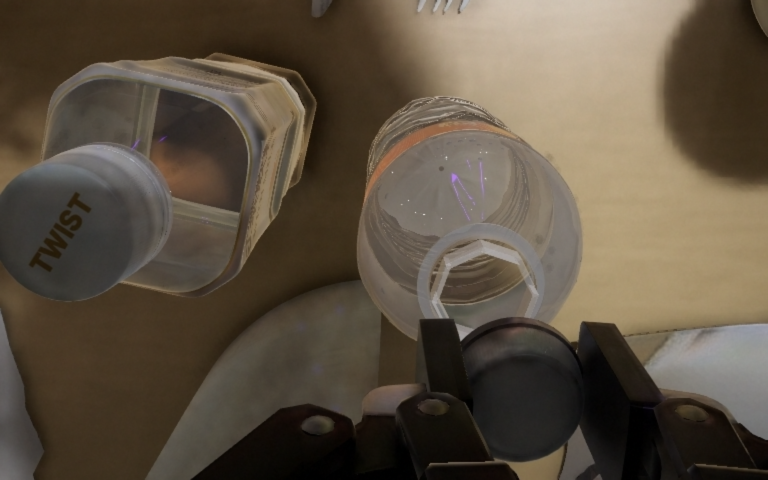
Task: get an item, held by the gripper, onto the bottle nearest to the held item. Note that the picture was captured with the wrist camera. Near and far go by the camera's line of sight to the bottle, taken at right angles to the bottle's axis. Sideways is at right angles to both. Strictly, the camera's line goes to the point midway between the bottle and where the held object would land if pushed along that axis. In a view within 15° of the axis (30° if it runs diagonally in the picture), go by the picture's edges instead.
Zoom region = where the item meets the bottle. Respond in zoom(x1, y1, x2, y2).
zoom(380, 180, 680, 480)
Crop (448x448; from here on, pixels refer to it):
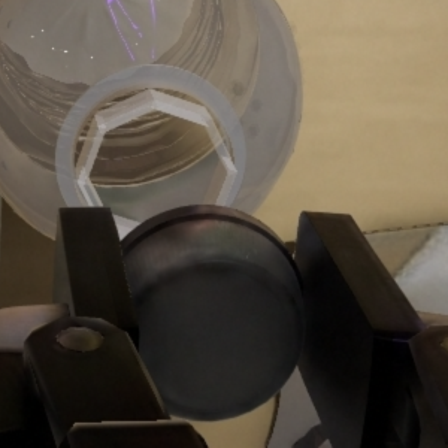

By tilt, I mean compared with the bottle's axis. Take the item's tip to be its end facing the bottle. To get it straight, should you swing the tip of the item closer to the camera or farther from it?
farther

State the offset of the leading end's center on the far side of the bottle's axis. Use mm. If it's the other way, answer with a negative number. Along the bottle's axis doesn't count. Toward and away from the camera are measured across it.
13.6

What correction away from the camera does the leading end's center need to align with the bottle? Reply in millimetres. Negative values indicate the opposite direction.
-13.6

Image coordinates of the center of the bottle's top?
[157, 177]

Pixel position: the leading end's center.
[198, 300]

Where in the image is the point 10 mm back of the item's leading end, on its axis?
[210, 336]

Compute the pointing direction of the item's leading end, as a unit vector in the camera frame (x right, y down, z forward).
[-0.01, -0.31, 0.95]

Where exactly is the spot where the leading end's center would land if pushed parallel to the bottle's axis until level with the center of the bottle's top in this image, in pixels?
[182, 255]

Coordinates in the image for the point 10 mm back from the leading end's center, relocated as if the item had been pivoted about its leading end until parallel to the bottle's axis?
[209, 331]
